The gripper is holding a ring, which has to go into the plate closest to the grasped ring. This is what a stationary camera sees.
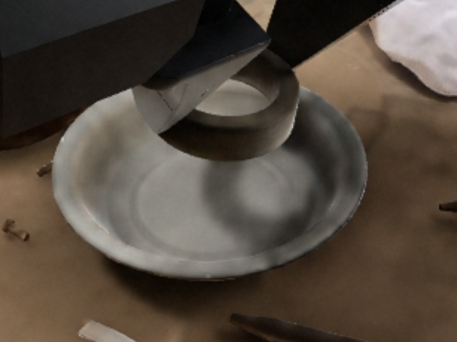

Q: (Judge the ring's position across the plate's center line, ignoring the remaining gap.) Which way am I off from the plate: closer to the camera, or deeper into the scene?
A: Deeper into the scene.
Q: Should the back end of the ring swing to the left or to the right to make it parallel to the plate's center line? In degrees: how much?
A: left, 6°
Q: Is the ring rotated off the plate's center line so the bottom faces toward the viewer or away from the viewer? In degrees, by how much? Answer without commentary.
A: away, 4°
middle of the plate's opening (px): (208, 151)
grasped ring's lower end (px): (220, 111)
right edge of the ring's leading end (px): (293, 114)
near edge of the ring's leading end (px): (222, 163)
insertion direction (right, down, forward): [0.05, 0.86, 0.50]
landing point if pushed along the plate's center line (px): (220, 135)
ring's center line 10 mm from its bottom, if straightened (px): (219, 86)
